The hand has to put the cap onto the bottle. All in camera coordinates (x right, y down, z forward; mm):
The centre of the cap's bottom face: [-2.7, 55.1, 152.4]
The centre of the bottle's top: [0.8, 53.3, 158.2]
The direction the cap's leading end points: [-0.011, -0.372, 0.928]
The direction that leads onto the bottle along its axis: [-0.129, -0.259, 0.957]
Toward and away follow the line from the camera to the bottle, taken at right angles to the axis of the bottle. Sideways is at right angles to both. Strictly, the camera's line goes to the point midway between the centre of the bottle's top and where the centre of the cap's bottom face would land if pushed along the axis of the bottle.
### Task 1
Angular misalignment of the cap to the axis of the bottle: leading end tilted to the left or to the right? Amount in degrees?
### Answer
8° right

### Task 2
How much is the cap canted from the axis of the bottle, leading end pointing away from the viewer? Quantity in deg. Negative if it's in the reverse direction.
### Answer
-5

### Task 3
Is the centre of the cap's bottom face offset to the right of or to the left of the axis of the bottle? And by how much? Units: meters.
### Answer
0.0042 m left
